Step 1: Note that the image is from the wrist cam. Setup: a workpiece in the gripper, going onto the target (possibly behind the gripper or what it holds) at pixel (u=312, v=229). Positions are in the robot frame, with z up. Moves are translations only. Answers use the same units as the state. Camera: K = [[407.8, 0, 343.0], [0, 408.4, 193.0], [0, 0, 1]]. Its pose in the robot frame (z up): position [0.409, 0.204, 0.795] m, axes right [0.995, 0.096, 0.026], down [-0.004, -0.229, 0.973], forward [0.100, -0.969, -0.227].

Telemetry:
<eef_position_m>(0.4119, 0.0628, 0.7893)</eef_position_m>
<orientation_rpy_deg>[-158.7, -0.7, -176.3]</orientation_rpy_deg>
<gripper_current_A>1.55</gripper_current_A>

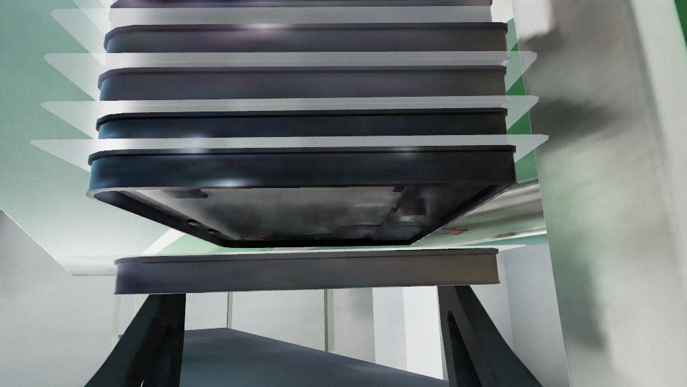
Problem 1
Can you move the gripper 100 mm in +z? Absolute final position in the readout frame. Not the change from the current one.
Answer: (0.4119, 0.0628, 0.8893)
